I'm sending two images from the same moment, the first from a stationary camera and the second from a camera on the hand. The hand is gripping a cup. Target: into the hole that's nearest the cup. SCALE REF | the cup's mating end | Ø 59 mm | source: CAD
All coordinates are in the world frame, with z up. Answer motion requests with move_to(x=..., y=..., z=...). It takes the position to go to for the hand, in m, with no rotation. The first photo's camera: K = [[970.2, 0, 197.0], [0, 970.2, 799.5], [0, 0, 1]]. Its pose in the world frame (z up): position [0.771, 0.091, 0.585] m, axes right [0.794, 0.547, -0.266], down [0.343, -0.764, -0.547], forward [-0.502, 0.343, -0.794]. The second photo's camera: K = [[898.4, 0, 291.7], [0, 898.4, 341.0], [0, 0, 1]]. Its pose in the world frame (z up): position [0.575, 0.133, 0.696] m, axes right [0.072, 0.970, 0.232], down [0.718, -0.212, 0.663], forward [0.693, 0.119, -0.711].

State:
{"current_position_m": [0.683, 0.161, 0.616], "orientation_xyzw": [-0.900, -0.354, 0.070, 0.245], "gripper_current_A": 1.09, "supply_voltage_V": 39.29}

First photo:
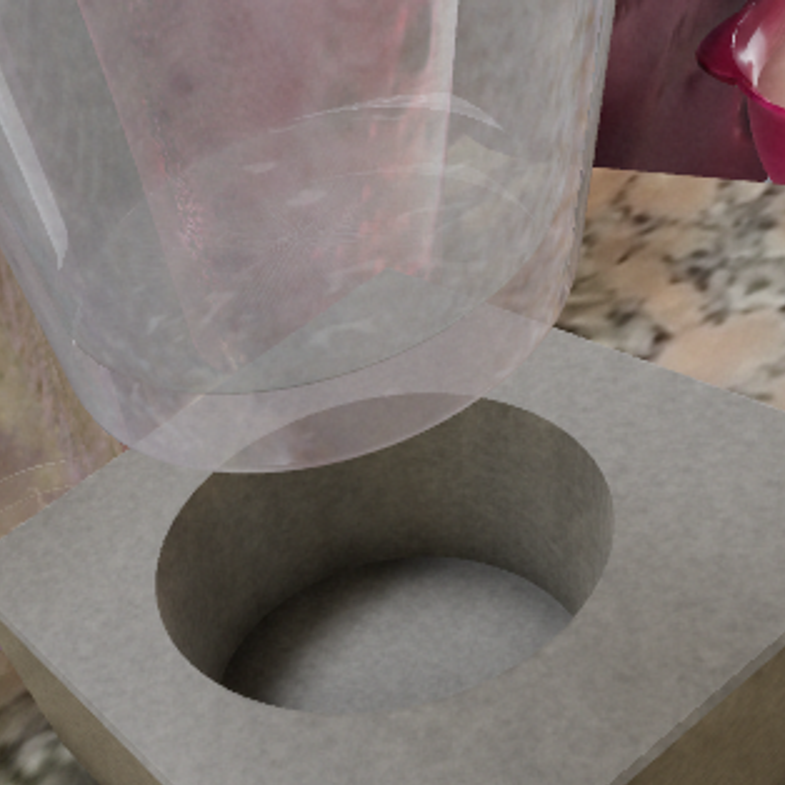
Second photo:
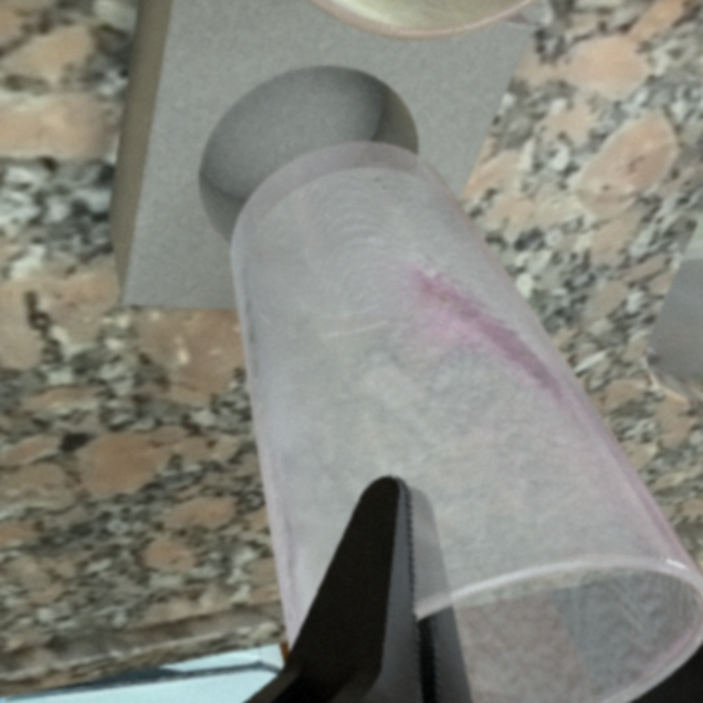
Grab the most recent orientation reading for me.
[-0.900, -0.354, 0.070, 0.245]
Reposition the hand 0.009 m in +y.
move_to(x=0.683, y=0.170, z=0.616)
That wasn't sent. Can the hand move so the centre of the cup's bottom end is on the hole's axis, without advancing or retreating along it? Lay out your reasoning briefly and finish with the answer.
Now at [0.683, 0.161, 0.616]
Move by [0.003, 0.000, 0.000]
x: 0.683 + 0.003 = 0.686
y: 0.161 + 0.000 = 0.161
z: 0.616 + 0.000 = 0.616
So: move_to(x=0.686, y=0.161, z=0.616)
